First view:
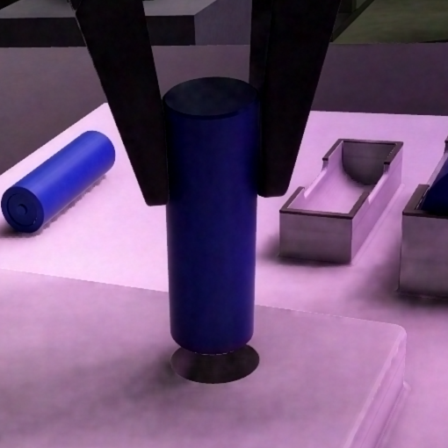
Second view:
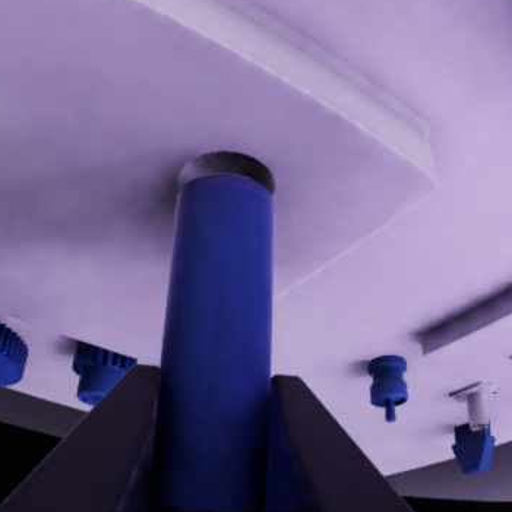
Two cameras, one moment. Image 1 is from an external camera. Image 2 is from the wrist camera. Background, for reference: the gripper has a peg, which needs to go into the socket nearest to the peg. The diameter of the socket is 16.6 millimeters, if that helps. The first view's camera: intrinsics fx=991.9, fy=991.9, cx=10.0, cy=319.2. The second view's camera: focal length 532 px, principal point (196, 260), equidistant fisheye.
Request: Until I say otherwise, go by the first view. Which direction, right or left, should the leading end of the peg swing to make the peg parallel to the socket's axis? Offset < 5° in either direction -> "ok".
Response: ok
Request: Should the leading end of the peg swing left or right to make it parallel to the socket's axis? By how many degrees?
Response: Right, 1.6°
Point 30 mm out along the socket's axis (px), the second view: (214, 341)
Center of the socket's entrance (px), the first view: (214, 359)
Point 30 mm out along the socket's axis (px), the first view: (207, 218)
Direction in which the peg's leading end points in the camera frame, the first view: [0.13, 0.80, 0.59]
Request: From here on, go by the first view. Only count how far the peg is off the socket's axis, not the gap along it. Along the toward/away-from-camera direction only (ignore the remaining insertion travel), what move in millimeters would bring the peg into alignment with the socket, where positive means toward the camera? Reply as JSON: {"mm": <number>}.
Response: {"mm": 2.4}
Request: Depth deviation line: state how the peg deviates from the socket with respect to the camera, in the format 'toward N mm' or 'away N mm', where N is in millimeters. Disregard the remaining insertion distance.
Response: away 2.4 mm
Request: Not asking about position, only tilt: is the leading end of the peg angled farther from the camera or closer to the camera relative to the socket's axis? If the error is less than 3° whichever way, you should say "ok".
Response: Farther
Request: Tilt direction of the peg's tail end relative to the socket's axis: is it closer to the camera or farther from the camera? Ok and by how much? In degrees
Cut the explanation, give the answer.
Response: Closer, 7.9°
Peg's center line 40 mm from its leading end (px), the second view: (209, 445)
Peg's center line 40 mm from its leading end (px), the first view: (209, 146)
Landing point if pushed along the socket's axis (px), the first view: (212, 353)
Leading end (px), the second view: (225, 199)
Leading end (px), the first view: (211, 330)
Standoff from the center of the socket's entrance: 5.1 mm
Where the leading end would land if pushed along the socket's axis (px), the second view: (227, 177)
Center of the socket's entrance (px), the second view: (226, 186)
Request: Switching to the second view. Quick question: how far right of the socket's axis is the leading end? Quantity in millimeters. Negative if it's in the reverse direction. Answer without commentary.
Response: 0.0
